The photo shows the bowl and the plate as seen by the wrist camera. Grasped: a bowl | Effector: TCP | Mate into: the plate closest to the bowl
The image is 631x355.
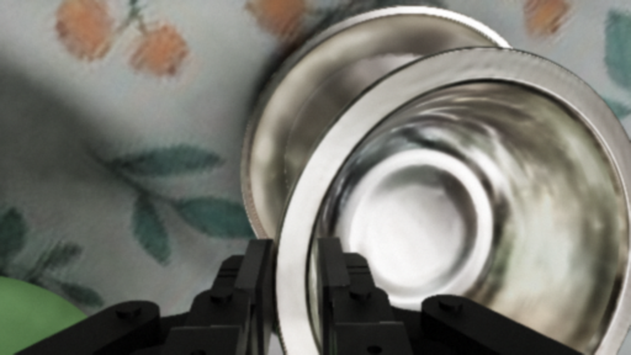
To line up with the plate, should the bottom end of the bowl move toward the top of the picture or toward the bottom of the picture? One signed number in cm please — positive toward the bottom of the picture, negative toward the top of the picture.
-1.38

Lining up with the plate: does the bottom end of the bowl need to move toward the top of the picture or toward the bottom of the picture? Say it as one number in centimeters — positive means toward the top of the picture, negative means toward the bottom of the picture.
1.38

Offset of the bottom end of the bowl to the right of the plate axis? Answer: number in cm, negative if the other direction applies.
-0.30

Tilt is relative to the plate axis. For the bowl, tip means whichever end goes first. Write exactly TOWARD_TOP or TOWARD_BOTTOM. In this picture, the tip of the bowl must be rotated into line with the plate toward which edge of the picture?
TOWARD_TOP
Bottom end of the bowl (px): (415, 233)
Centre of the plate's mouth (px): (399, 170)
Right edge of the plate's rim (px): (538, 163)
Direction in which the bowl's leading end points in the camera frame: [-0.29, -0.12, 0.95]
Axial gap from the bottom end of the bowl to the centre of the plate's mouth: 3.27 cm
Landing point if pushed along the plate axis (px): (391, 200)
